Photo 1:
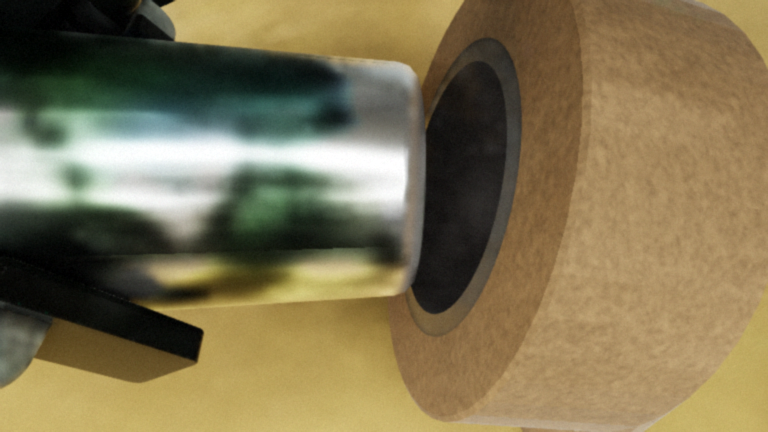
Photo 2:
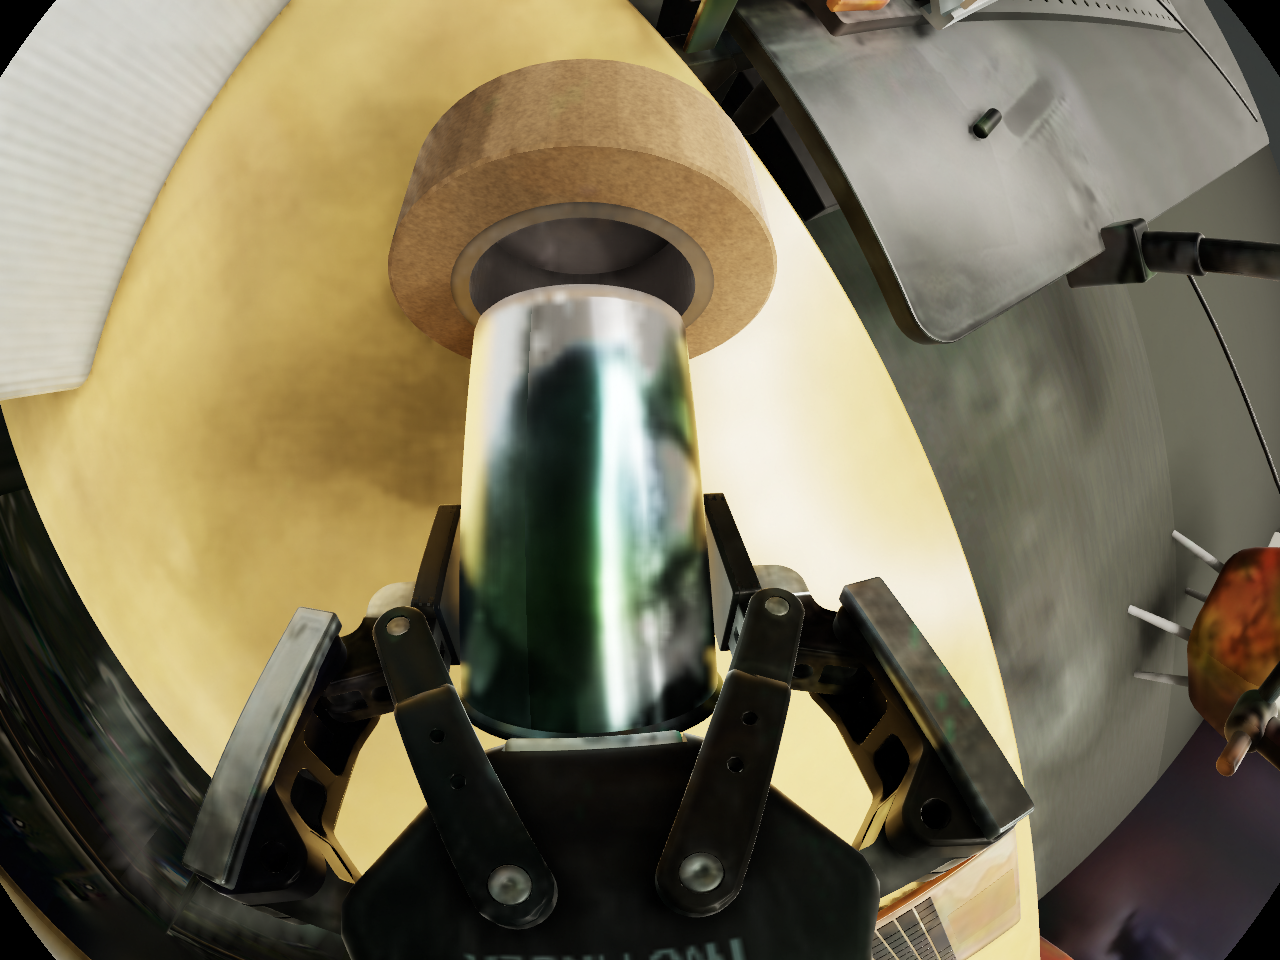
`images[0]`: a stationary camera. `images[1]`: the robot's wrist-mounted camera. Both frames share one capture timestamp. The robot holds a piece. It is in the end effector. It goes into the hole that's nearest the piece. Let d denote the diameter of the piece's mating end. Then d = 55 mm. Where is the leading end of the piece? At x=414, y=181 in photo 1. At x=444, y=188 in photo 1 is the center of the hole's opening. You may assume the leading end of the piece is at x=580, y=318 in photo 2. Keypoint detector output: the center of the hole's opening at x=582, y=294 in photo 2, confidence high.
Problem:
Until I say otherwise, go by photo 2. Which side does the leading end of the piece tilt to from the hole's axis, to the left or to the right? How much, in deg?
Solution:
0°
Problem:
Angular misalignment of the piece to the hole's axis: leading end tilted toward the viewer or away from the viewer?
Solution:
toward
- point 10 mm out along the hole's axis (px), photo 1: x=403, y=180
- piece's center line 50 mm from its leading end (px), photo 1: x=193, y=177
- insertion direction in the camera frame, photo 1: [0.96, 0.16, 0.22]
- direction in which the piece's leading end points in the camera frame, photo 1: [1.00, 0.01, 0.03]
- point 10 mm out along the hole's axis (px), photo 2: x=581, y=327
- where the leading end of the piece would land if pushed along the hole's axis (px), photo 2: x=580, y=294
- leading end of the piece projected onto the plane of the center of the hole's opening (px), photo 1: x=444, y=186
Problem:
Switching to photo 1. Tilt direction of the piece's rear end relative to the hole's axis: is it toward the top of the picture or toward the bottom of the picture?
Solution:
down
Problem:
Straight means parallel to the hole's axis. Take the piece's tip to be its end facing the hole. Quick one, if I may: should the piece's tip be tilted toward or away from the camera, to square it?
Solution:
Away
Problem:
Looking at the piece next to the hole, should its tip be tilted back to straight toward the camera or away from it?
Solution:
Its tip should be tilted back away from the camera.
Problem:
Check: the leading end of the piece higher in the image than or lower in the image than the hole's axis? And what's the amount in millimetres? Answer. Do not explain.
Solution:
0 mm
